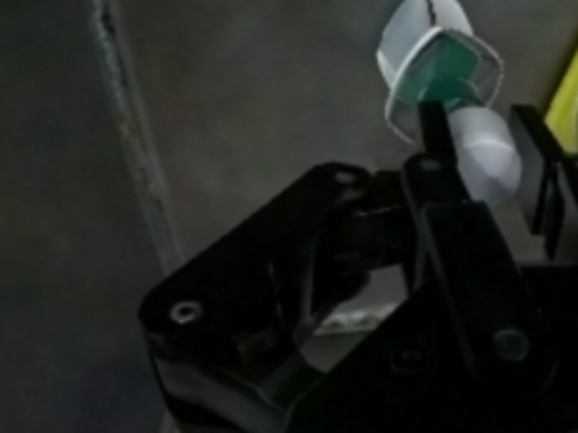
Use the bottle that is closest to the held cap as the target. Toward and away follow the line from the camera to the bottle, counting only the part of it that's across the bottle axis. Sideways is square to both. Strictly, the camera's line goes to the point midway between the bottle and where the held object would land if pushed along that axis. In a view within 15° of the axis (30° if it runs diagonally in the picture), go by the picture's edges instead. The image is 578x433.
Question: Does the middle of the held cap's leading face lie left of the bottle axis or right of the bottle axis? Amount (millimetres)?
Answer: Right, 1.8 mm

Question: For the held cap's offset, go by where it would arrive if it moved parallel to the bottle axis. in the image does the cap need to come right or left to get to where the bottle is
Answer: left

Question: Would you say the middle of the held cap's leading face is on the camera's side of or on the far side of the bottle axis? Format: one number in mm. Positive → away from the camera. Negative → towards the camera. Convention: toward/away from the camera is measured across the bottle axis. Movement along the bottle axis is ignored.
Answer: 2.7

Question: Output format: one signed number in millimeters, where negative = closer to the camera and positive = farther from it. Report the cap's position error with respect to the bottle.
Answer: 2.7

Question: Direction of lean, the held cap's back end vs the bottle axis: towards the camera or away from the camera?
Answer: Away
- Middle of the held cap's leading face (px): (471, 141)
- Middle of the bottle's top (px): (458, 126)
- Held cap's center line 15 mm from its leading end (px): (480, 170)
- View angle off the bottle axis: 24°
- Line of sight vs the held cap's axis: 33°
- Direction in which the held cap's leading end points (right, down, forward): [-0.05, -0.50, 0.86]
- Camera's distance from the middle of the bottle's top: 17.7 cm
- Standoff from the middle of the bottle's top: 7.0 mm
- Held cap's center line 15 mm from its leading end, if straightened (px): (480, 163)
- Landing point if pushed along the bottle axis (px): (466, 131)
